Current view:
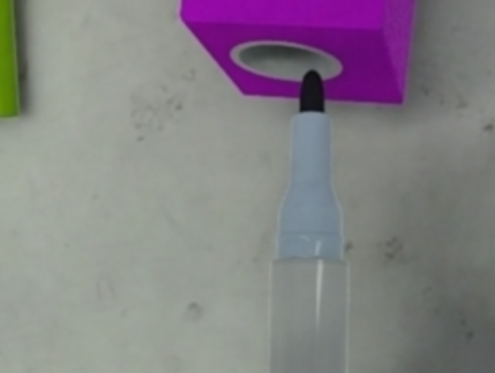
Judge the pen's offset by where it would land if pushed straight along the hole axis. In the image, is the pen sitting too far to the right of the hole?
Yes

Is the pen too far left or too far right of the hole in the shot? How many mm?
Right, 4.4 mm

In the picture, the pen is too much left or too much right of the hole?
Too much right

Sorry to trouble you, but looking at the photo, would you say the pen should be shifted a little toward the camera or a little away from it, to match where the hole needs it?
away

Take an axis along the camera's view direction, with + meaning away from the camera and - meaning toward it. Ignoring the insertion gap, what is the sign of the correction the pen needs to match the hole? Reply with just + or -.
+

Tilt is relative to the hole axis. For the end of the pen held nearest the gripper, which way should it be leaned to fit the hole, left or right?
left
